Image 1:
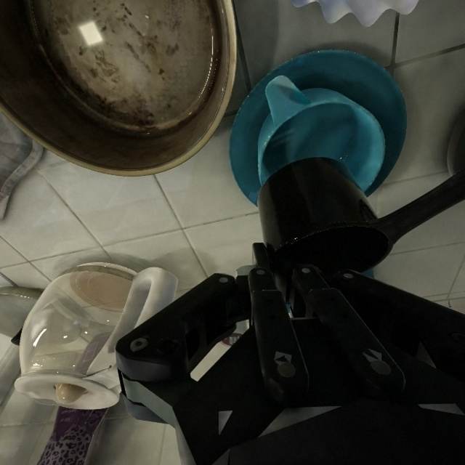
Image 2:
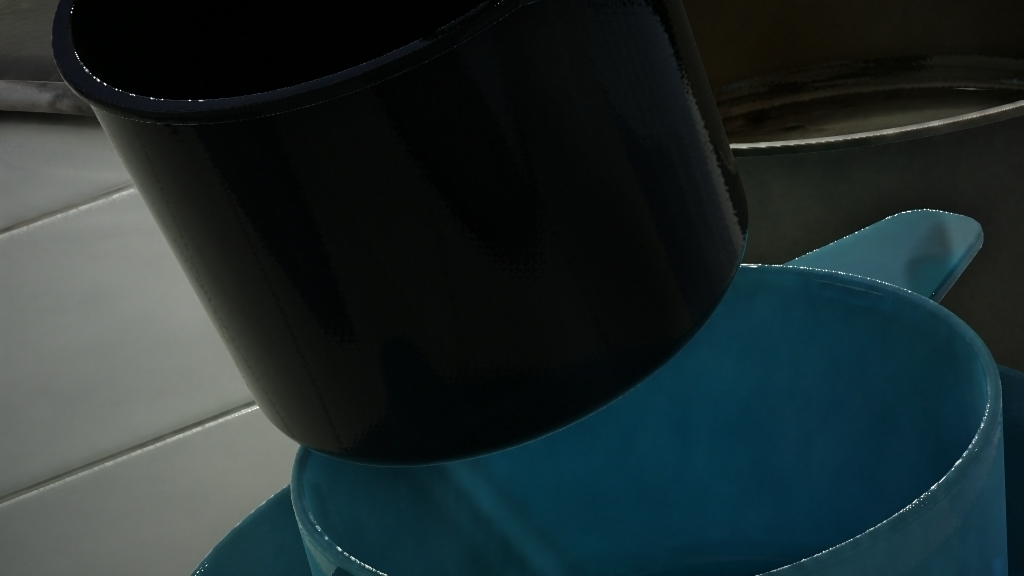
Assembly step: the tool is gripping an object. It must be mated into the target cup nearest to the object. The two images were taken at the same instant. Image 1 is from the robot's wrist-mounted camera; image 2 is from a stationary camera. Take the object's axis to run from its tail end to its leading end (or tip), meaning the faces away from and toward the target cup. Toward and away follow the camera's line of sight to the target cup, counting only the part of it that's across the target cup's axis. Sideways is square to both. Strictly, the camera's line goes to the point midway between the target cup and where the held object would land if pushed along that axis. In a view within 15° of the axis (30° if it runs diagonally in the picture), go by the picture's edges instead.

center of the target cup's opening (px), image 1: (320, 166)
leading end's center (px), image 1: (302, 192)
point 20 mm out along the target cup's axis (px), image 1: (326, 180)
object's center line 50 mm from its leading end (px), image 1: (322, 247)
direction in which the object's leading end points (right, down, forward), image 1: [-0.10, -0.80, 0.59]
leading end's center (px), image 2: (503, 303)
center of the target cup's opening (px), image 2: (643, 422)
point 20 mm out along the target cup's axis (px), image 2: (622, 287)
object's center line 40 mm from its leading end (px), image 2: (396, 60)
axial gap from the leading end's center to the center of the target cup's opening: 15.2 mm
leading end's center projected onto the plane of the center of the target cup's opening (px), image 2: (521, 403)
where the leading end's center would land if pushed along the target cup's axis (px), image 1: (299, 182)

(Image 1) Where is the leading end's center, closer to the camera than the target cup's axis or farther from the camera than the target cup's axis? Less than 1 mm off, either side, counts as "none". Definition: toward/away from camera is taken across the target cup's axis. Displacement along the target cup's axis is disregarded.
farther

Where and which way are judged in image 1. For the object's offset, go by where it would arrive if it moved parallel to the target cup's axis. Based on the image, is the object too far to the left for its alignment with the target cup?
Yes

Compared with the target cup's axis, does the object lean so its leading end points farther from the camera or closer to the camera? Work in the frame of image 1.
closer

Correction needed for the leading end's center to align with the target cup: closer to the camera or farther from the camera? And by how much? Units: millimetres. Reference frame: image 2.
closer, 11.3 mm
